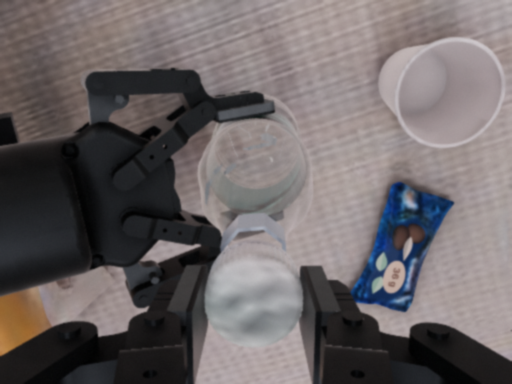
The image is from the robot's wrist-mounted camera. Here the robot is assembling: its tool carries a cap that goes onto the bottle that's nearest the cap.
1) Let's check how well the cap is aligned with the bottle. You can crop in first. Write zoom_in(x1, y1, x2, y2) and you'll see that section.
zoom_in(180, 200, 350, 370)
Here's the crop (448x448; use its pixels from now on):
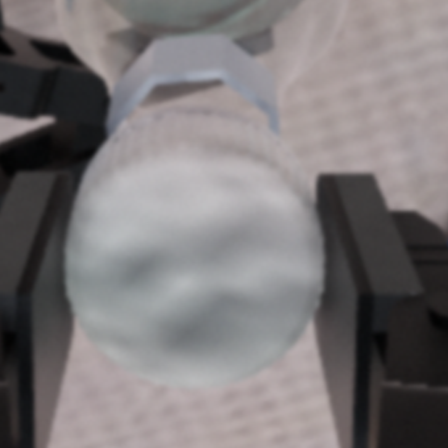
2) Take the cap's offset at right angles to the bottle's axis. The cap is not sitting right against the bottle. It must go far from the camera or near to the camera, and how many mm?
Near to the camera, by 2 mm.
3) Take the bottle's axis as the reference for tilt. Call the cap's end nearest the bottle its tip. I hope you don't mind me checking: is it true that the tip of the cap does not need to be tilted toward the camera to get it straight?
No
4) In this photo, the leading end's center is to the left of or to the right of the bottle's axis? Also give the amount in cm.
0.0 cm
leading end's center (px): (194, 218)
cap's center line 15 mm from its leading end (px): (194, 266)
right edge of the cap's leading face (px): (313, 221)
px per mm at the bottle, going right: 7.0
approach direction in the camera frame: [0.01, -0.33, 0.94]
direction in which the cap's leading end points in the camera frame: [0.00, -0.19, 0.98]
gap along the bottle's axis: 1.5 cm
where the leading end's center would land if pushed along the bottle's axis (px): (196, 164)
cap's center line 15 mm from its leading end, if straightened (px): (193, 282)
